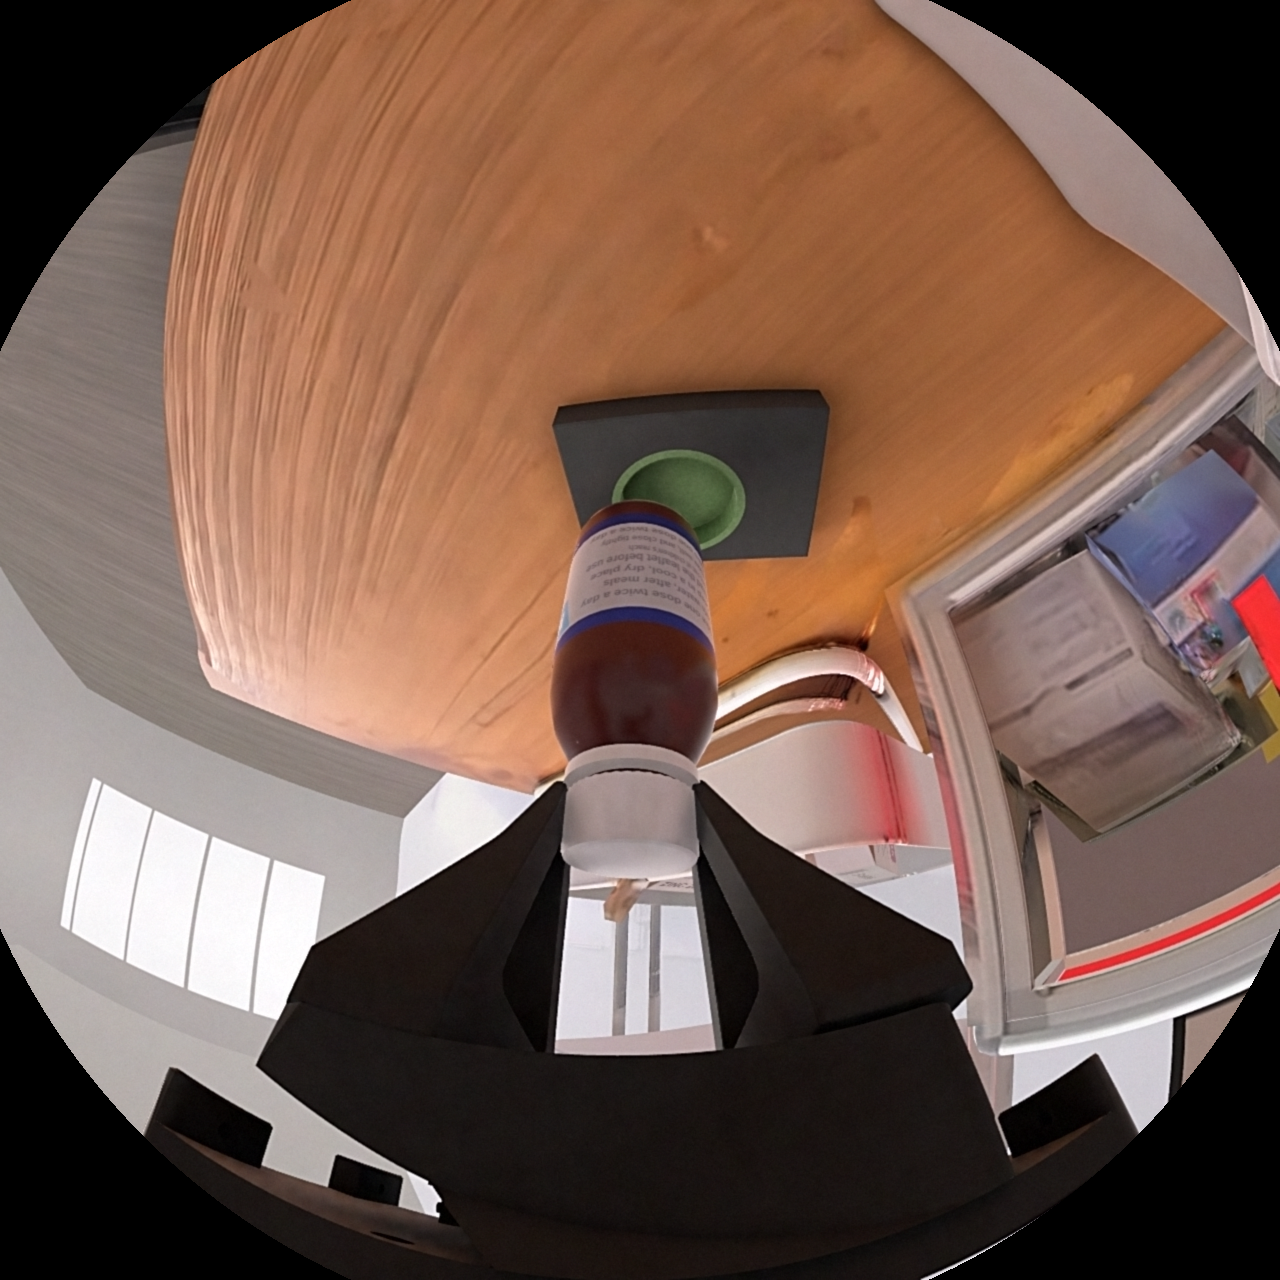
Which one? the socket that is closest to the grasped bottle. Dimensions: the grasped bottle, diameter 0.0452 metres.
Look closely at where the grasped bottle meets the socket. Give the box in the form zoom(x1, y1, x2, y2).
zoom(230, 190, 960, 920)
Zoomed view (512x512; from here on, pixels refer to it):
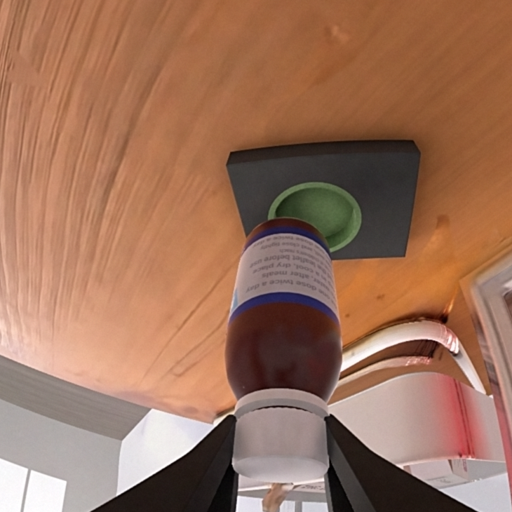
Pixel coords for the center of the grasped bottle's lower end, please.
(286, 251)
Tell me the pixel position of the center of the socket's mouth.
(314, 221)
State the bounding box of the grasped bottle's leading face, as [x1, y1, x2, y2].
[245, 215, 327, 282]
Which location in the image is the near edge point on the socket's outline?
(315, 187)
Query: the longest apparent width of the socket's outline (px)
82
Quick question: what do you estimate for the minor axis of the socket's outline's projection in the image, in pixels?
63
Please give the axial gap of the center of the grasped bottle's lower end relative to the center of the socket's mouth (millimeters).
30
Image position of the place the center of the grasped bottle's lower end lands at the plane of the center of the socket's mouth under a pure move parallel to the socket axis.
(287, 216)
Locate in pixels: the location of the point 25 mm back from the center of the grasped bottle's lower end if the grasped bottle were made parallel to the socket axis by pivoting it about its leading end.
(284, 288)
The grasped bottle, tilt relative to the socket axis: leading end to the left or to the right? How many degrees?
0.9° left
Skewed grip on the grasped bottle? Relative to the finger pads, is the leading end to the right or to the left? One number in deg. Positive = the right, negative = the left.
+2.2
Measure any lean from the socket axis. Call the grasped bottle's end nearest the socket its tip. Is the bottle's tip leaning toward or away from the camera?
It's leaning away from the camera.
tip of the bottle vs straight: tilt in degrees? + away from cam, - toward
+8.2°
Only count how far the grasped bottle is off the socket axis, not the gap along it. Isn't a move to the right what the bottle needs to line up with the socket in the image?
Yes
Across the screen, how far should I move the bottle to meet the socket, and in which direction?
16 mm to the right
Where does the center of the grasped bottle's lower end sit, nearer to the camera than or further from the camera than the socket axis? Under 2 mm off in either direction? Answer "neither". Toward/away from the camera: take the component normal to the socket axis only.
nearer
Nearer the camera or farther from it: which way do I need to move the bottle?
Farther from it.
